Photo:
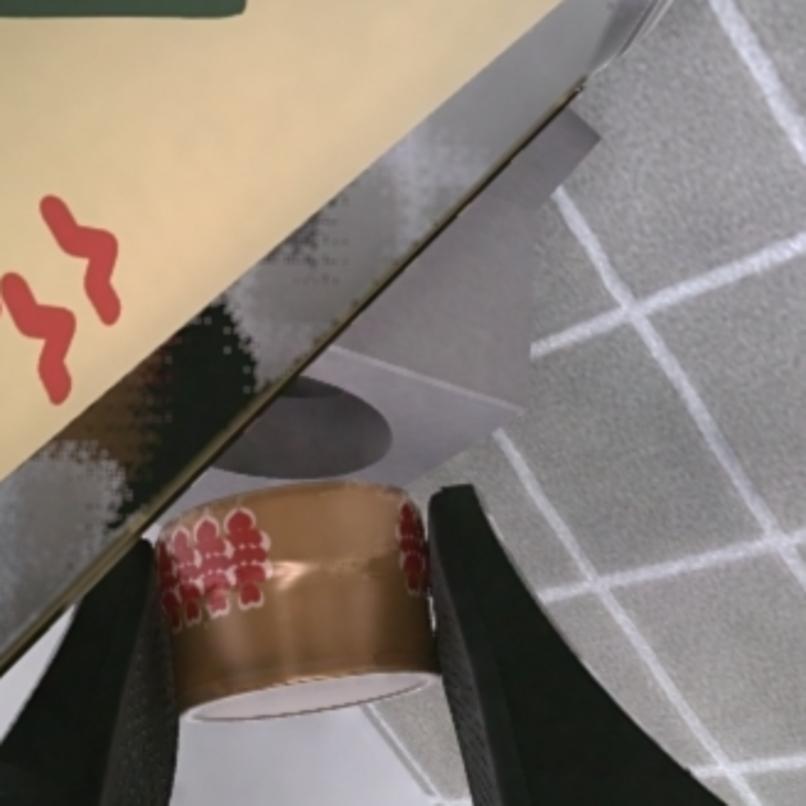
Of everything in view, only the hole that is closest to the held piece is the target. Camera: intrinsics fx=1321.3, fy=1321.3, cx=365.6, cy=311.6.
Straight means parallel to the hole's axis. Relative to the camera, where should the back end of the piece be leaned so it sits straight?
Toward the camera

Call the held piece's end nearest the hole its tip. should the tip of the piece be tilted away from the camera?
yes

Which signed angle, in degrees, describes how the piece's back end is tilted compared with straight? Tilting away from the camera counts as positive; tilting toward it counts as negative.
+5.5°

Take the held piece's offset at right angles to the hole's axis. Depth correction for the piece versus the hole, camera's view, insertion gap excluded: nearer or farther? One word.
farther

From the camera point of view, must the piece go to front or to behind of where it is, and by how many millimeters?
To behind, 5.3 mm

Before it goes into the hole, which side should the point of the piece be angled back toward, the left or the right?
It should be angled back toward the right.

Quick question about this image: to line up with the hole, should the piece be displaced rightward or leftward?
It should be displaced leftward.
